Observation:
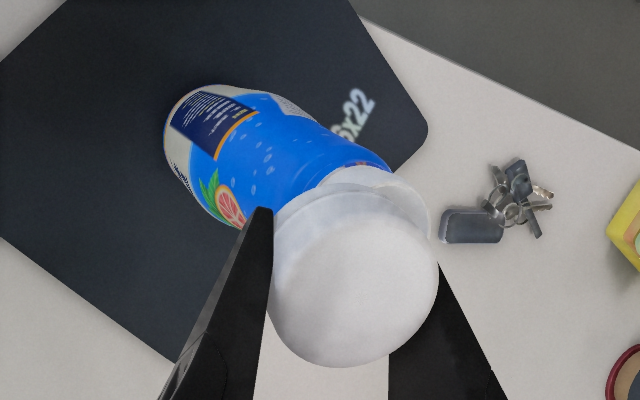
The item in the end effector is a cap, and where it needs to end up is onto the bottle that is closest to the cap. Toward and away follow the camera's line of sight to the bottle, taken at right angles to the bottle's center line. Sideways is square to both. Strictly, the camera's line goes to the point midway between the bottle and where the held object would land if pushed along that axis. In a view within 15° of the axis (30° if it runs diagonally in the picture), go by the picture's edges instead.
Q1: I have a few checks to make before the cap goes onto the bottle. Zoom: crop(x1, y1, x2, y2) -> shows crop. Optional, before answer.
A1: crop(130, 20, 500, 390)
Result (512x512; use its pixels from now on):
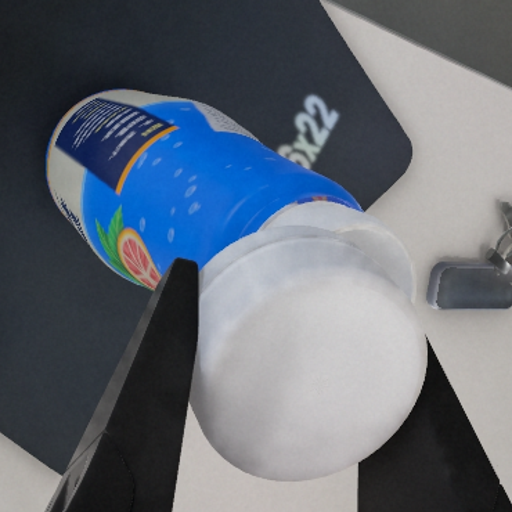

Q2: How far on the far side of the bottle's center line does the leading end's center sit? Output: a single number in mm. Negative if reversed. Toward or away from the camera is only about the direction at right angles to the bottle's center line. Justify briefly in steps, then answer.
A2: Leading end at [281, 326], bottle at [351, 298]
Gap along the axis ≈ 6.9 mm
Pushed straight on, it lands at [266, 314]
Its miss has a component of 62.0 px to the near side
Scale that way ≈ 4.16 px/mm
Offset = 62.0 / 4.16 = 14.9 mm
Final answer: -14.9

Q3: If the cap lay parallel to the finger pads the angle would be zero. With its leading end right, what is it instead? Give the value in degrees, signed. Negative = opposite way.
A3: -1

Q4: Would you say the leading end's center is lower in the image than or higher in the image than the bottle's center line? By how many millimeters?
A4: lower, 12.1 mm

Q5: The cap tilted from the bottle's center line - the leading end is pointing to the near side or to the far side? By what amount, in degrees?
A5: far side, 3°

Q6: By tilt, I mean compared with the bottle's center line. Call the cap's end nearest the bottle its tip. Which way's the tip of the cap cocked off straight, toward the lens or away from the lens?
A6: Away
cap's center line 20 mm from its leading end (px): [318, 384]
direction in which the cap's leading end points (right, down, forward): [-0.27, -0.36, 0.89]
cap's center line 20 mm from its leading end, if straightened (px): [336, 369]
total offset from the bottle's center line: 19.2 mm
